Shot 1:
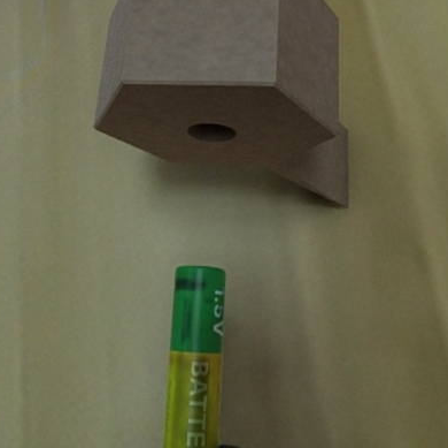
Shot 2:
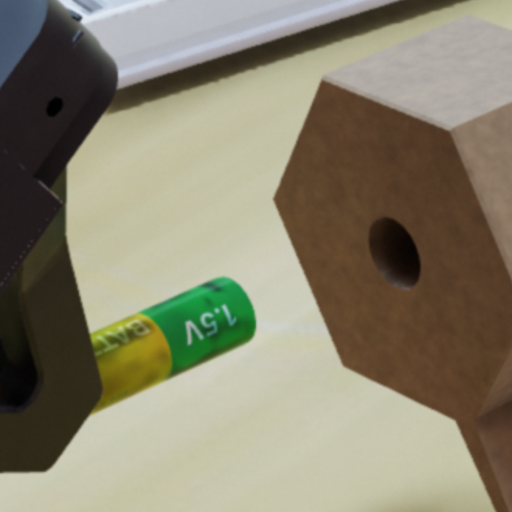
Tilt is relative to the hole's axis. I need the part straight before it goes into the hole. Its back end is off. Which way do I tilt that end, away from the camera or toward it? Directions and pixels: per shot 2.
Away from the camera.
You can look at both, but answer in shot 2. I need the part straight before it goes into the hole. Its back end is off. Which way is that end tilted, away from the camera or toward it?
Toward the camera.
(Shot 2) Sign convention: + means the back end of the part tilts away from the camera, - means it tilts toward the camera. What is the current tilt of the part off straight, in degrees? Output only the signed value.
-1.7
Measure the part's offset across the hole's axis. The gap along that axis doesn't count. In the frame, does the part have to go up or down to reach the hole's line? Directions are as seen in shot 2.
It has to go down in the frame.
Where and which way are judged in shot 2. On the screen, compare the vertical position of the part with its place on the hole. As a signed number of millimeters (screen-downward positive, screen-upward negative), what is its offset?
-2.2 mm
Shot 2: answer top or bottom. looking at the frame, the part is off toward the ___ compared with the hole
top
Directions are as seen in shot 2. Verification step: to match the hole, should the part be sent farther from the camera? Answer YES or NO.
YES
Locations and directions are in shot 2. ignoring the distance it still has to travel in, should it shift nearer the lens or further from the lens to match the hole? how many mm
further from the lens, 1.8 mm
